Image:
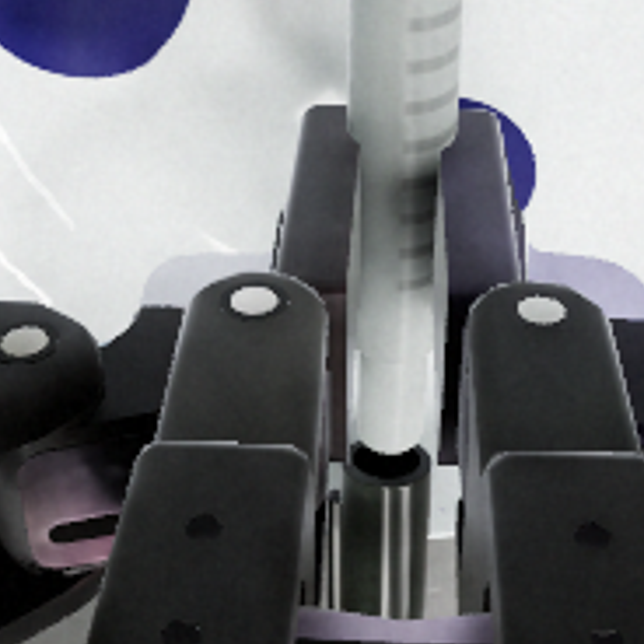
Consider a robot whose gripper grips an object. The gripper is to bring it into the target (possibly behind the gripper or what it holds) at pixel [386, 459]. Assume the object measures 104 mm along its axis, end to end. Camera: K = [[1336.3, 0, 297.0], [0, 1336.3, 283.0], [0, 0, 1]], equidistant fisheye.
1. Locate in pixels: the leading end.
(389, 428)
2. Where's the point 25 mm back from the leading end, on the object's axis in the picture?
(395, 288)
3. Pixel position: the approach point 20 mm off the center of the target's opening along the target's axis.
(391, 327)
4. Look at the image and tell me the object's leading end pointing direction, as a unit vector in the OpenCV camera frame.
[0.02, 0.73, 0.68]
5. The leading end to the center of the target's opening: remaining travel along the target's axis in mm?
5.0 mm
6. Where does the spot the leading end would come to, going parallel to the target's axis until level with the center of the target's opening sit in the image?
(388, 460)
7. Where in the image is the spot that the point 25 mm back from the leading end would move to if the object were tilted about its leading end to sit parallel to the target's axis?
(396, 255)
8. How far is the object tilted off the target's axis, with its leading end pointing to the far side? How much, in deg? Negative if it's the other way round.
+16
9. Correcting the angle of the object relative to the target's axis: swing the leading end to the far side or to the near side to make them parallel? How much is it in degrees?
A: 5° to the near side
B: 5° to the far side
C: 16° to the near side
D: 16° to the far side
C
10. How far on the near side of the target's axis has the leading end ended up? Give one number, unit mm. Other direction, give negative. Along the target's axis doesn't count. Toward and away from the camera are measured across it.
+0.1
